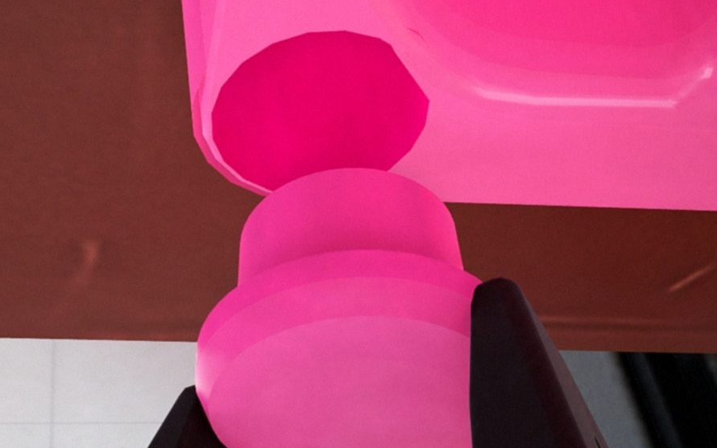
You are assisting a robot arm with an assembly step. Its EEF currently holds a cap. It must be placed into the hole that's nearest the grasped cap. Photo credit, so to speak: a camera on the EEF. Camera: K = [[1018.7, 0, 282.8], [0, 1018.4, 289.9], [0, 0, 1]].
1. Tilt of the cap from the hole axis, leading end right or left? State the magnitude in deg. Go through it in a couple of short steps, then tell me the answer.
Leading end at (347, 247)
20 mm back along its center line: (359, 411)
If it were straight, that would be at (382, 416)
The difference has a component of 21.3 px left
At about 11.14 px/mm, that's 21.3 / 11.14 = 1.9 mm
Its back end leans asin(1.9 / 20) = 5° that way, so its leading end points right
Final answer: right, 5°
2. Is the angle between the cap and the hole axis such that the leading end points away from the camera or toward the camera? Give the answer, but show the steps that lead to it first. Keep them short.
If it were straight, the cap would be seen about 51° from end-on
It's seen about 47° from end-on
Its back end leans 51 - 47 = 4° toward the camera, so its leading end points away from the camera
Final answer: away
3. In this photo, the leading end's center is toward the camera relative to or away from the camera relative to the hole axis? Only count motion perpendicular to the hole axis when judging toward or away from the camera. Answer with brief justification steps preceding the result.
Leading end at (347, 247), hole at (320, 119)
Gap along the axis ≈ 15.8 mm
Pushed straight in, it lands at (325, 139)
Its miss has a component of 20.9 px away from the camera
Scale that way ≈ 6.55 px/mm
Offset = 20.9 / 6.55 = 3.2 mm
Final answer: away
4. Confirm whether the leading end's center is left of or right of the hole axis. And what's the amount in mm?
right, 0.1 mm
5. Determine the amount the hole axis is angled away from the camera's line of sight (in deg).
44°
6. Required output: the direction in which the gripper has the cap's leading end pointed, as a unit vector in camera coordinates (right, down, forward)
[-0.01, -0.76, 0.65]
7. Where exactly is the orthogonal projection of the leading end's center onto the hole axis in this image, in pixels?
(342, 228)
